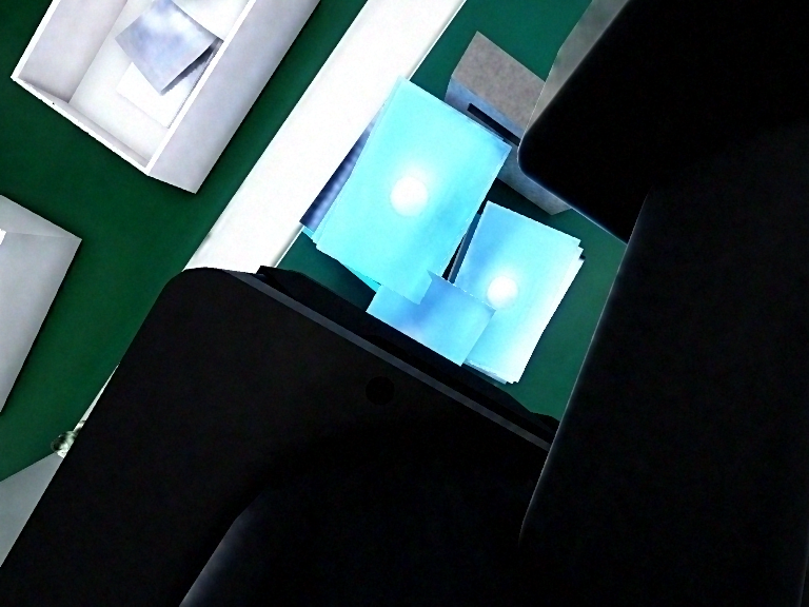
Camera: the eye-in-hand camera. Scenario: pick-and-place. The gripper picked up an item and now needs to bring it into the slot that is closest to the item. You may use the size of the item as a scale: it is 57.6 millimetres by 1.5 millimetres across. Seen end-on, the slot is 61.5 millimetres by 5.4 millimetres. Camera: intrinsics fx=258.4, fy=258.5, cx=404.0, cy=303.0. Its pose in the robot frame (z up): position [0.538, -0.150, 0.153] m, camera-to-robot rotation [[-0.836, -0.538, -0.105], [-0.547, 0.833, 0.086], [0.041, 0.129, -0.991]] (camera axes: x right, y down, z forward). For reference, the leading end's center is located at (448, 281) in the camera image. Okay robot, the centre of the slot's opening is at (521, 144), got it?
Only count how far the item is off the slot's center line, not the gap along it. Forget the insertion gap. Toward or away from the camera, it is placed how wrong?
Too far away from the camera

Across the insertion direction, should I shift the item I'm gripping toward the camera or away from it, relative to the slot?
I should shift it toward the camera.

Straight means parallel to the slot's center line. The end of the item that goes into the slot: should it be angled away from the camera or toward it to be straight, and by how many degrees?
Away from the camera, 2°

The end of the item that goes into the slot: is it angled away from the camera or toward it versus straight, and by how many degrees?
Toward the camera, 2°

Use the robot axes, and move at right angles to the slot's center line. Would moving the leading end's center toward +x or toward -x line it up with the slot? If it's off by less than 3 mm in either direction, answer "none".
+x

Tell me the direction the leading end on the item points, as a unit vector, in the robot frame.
[0.05, -1.00, 0.03]

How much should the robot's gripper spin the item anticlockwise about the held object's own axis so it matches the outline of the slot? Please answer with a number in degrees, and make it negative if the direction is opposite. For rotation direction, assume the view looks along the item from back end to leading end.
-1

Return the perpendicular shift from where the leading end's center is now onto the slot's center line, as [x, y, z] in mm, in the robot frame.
[5.9, 0.2, 0.6]

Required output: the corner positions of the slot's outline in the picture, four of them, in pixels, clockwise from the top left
(469, 102), (575, 178), (568, 182), (466, 109)

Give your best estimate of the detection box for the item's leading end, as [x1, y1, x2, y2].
[399, 252, 496, 309]

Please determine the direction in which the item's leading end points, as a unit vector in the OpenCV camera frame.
[0.50, -0.86, -0.12]

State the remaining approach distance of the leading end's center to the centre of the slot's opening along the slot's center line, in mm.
72.8 mm

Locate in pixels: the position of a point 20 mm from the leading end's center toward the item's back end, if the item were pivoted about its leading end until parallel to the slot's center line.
(427, 315)

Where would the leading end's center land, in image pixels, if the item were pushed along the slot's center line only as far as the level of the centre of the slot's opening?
(530, 152)

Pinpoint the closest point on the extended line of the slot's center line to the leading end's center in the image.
(439, 275)
